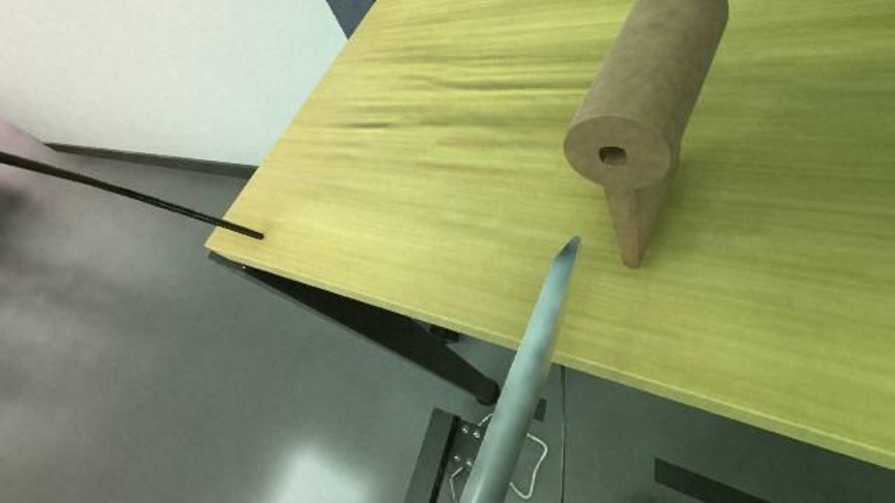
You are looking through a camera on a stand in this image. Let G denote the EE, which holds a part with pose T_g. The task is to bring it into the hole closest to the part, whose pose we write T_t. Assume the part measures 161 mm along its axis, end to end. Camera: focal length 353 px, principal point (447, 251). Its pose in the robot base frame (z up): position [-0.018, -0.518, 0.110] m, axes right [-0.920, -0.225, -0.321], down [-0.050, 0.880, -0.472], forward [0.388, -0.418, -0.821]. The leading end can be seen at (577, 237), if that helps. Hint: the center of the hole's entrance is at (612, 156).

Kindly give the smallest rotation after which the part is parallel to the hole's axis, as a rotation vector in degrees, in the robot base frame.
[-2, 1, -4]
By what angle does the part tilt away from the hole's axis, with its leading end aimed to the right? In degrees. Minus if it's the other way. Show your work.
Leading end at (577, 237)
30 mm back along its center line: (521, 391)
If it were straight, that would be at (509, 386)
The difference has a component of 12.7 px to the right
At about 6.53 px/mm, that's 12.7 / 6.53 = 1.9 mm
Its tail end leans asin(1.9 / 30) = 4° that way, so its leading end points to the left
So: -4
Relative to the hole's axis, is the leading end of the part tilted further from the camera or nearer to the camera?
Further
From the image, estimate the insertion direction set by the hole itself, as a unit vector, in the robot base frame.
[-0.29, -0.96, 0.00]
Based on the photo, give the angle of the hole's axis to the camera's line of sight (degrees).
50 degrees
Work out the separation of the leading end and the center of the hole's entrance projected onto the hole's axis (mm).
20.7 mm
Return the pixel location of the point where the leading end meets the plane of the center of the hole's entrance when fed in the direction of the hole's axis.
(615, 156)
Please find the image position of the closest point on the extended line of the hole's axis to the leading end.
(575, 237)
